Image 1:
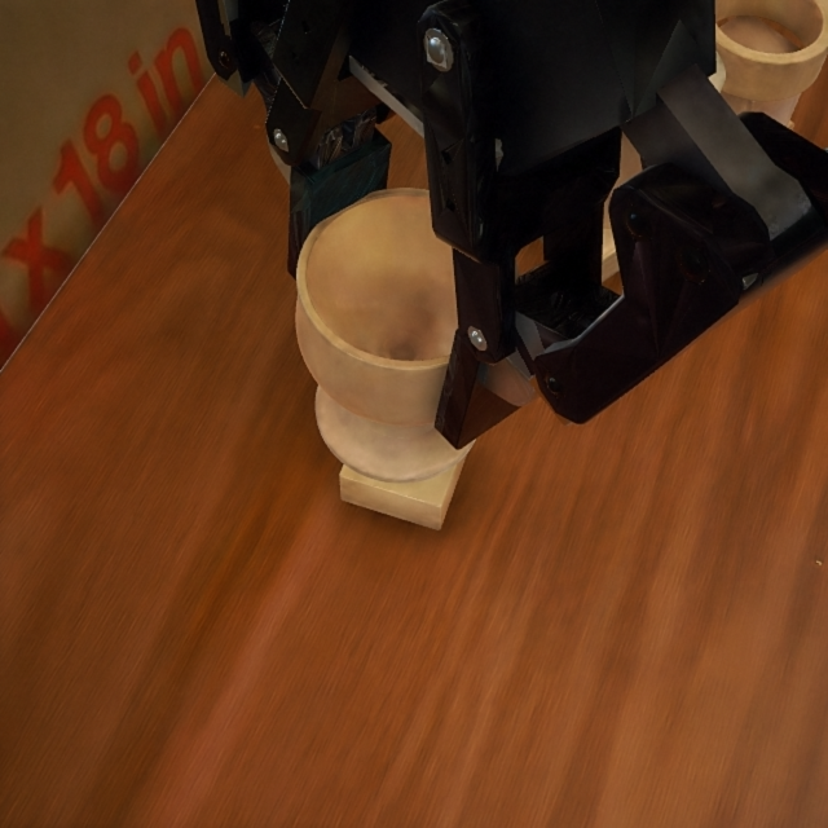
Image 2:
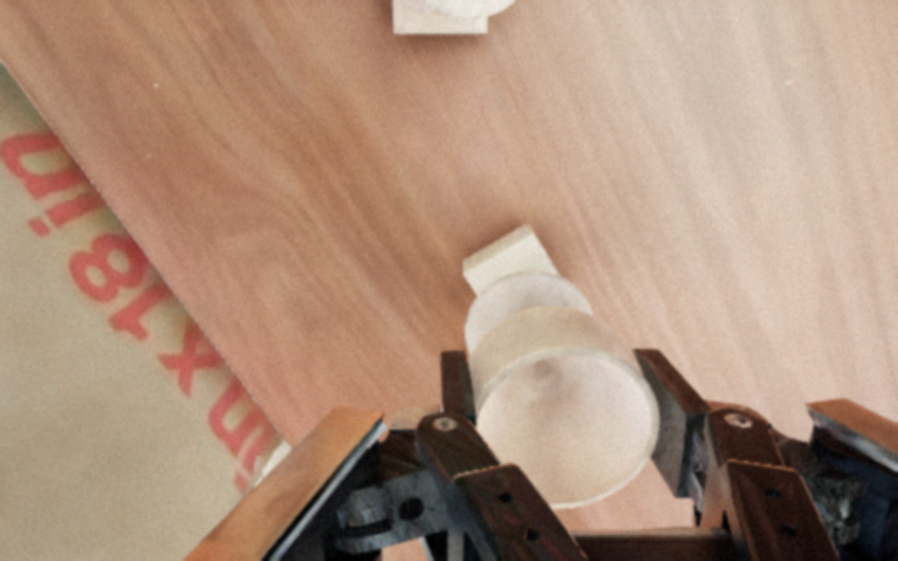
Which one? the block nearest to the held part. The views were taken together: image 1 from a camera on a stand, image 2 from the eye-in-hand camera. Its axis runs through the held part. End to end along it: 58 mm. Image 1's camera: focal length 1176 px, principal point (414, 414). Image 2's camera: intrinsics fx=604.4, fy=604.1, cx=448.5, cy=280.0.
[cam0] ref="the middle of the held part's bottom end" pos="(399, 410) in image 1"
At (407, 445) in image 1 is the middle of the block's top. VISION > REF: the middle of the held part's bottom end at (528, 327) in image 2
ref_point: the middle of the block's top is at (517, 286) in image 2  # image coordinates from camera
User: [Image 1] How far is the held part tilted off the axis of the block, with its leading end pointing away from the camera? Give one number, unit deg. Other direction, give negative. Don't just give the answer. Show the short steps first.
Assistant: Leading end at (399, 410)
50 mm back along its center line: (407, 294)
If it were straight, that would be at (403, 290)
The difference has a component of 3.7 px towards the camera
At about 3.8 px/mm, that's 3.7 / 3.8 = 1.0 mm
Its rear end leans asin(1.0 / 50) = 1° that way, so its leading end points away from the camera
Final answer: 1
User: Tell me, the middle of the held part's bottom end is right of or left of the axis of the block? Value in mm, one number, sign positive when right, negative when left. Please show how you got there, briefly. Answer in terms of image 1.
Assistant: Leading end at (399, 410), block at (407, 445)
Gap along the axis ≈ 24.8 mm
Pushed straight on, it lands at (397, 457)
Its miss has a component of 9.5 px left
Scale that way ≈ 3.72 px/mm
Offset = 9.5 / 3.72 = 2.6 mm
Final answer: -2.6
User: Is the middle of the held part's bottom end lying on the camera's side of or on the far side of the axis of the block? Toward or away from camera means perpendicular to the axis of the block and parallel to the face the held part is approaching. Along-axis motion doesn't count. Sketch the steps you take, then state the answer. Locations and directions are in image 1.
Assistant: Image 1: leading end at (399, 410), block at (407, 445)
Image 2: leading end at (528, 327), block at (517, 286)
Let g be the gap along the axis, d the offset away from image 1's camera, and s the offset to the right in image 1
s ≈ -2.5 mm
In image 1 it looks 8.6 mm out along the axis: 0.49 g + 0.87 d + 0.01 s = 8.6
In image 2 it looks 14.0 mm out along the axis: 0.39 g - 0.78 d - 0.48 s = 14.0
Solving: g = 24.8 mm, d = -4.0 mm
Final answer: Camera's side
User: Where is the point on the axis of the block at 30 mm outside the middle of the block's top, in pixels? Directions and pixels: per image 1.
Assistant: (410, 386)
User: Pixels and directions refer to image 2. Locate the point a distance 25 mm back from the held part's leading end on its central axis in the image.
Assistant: (541, 365)
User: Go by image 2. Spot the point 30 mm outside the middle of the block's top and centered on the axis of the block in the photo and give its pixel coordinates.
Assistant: (527, 322)
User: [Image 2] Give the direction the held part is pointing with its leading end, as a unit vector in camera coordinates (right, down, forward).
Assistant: [-0.03, -0.37, 0.93]
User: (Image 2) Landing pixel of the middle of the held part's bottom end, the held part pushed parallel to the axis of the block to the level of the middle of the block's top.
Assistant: (519, 297)
